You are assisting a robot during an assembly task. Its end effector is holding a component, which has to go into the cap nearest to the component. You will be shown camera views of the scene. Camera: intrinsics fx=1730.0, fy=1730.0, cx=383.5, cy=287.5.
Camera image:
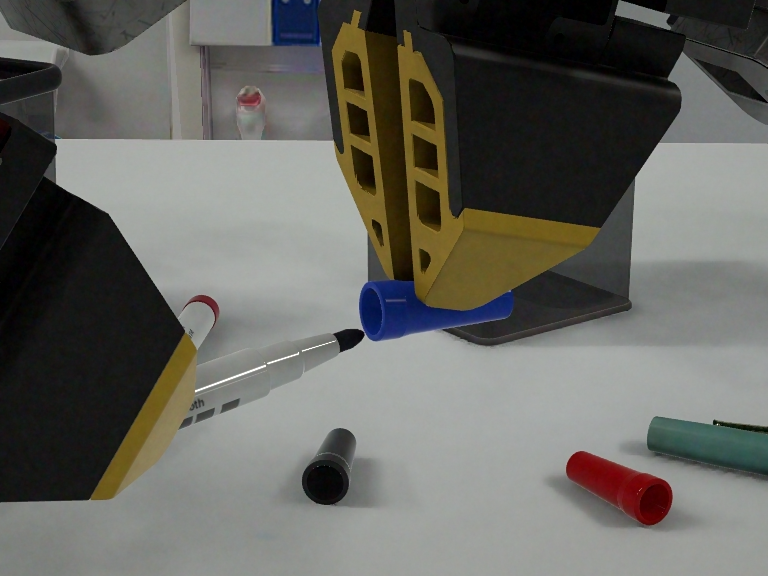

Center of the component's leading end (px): (363, 333)
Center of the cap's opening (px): (371, 311)
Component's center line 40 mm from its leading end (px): (214, 387)
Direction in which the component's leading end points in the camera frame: [0.79, -0.28, 0.54]
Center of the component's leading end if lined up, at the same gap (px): (360, 312)
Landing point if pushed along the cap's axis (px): (374, 332)
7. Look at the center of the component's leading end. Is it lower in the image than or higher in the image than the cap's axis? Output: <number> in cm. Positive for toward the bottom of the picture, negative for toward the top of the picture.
+0.5
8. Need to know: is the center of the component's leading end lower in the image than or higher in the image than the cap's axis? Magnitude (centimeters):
Lower, 0.5 cm
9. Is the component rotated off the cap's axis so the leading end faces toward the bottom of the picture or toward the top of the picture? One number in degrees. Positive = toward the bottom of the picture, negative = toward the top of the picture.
-12
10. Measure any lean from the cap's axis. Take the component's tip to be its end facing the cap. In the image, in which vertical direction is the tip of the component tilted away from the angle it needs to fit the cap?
Up
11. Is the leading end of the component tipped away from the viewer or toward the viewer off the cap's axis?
Away
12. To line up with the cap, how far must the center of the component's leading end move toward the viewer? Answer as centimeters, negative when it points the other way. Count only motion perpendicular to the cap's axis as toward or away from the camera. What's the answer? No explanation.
0.0
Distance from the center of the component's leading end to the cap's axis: 0.5 cm
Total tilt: 14°
